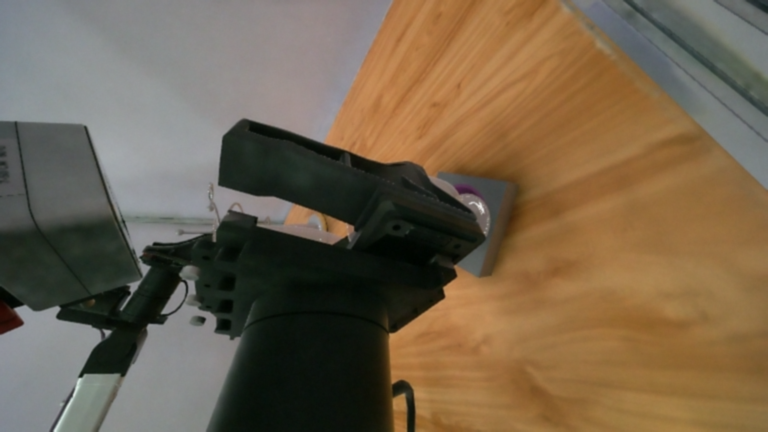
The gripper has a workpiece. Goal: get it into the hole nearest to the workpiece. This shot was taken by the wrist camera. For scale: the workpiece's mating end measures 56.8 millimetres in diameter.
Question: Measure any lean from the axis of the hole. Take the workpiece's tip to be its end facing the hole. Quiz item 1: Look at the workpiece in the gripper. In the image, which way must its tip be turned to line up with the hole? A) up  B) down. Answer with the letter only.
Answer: A
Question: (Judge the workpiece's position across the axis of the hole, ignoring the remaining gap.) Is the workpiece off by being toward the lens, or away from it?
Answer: Toward the lens, 12.3 mm.
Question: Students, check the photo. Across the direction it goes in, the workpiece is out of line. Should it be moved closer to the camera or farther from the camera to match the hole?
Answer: Farther
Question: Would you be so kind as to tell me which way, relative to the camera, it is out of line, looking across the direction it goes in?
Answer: Toward the camera
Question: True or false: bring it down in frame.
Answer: False
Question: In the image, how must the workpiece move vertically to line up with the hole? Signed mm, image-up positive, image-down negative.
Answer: +5.8 mm
